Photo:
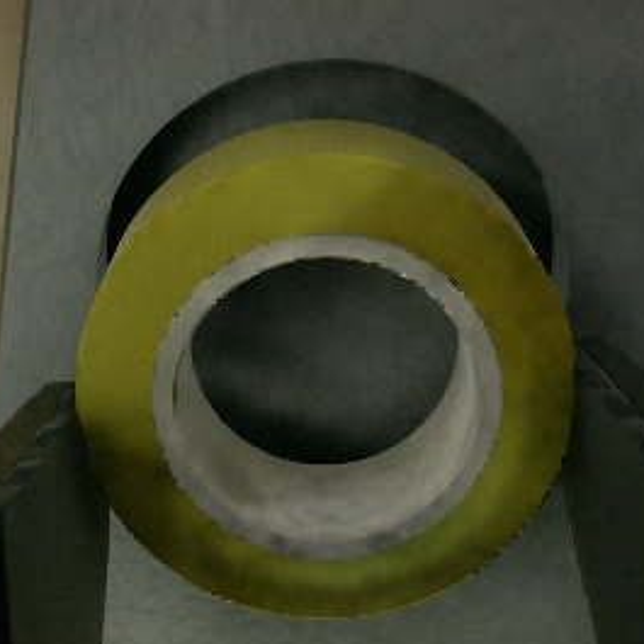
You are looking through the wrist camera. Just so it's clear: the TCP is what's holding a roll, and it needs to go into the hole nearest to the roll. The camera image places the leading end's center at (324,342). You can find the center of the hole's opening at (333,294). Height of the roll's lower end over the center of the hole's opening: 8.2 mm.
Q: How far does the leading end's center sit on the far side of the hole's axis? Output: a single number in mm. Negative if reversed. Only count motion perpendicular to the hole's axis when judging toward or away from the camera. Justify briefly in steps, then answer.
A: Leading end at (324,342), hole at (333,294)
Gap along the axis ≈ 8.2 mm
Pushed straight in, it lands at (322,313)
Its miss has a component of 18.5 px further from the camera
Scale that way ≈ 8.18 px/mm
Offset = 18.5 / 8.18 = 2.3 mm
Final answer: 2.3
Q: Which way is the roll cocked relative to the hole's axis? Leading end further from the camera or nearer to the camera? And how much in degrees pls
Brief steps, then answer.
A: If it were straight, the roll would be seen about 24° from end-on
It's seen about 20° from end-on
Its tail end leans 24 - 20 = 4° nearer to the camera, so its leading end points further from the camera
Final answer: further, 4°
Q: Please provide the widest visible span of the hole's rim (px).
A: 472 px
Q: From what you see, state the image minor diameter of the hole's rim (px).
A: 437 px
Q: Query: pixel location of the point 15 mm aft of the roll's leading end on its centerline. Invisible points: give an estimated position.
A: (326,395)
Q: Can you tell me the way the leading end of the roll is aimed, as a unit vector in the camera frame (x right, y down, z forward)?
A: [-0.02, -0.34, 0.94]
